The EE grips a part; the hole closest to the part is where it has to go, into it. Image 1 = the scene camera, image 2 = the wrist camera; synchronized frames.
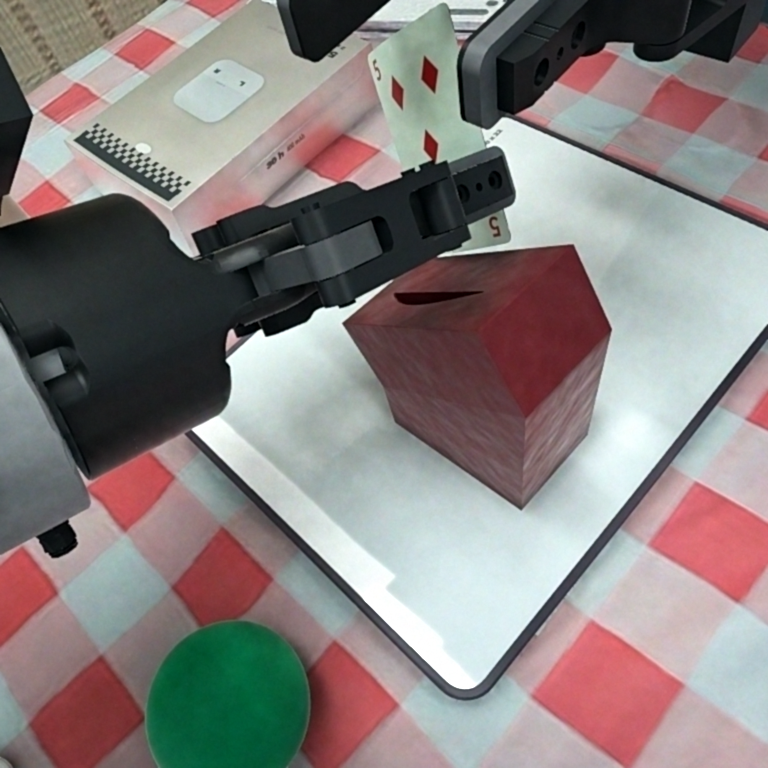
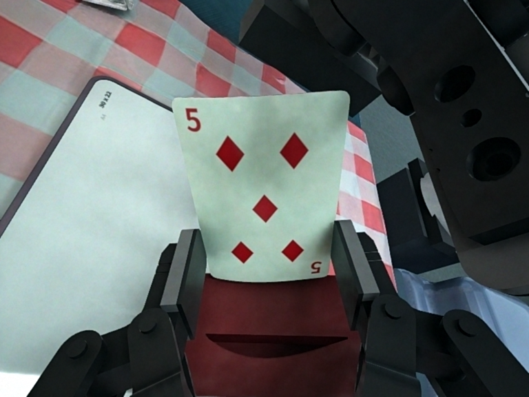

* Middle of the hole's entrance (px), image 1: (427, 298)
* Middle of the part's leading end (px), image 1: (464, 250)
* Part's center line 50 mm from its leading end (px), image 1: (428, 128)
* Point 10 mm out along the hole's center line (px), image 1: (415, 277)
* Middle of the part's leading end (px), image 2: (269, 279)
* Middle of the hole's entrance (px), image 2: (275, 346)
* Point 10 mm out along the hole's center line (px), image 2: (276, 340)
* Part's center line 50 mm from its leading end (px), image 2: (264, 192)
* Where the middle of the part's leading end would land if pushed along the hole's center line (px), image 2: (269, 282)
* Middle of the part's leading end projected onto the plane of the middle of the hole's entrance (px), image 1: (468, 258)
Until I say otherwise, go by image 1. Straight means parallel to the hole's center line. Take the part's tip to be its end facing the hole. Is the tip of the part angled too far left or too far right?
Too far left
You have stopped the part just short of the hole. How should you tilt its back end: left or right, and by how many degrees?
Left, 12°
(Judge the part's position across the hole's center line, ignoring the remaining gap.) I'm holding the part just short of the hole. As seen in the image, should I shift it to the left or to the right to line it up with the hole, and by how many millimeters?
To the left, 22.5 mm
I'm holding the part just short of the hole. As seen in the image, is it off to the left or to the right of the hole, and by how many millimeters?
To the right, 22.5 mm
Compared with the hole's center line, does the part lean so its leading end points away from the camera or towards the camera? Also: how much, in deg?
Towards, 10°
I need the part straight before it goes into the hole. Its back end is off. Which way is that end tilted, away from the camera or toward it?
Away from the camera.
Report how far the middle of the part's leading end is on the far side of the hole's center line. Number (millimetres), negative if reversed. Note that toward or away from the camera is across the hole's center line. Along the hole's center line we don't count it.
17.8
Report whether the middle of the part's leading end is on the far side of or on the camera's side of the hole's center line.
Far side
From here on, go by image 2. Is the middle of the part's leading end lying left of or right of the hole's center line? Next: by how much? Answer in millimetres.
Left, 3.1 mm
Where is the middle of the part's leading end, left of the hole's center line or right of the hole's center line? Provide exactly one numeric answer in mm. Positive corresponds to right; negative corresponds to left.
-3.1
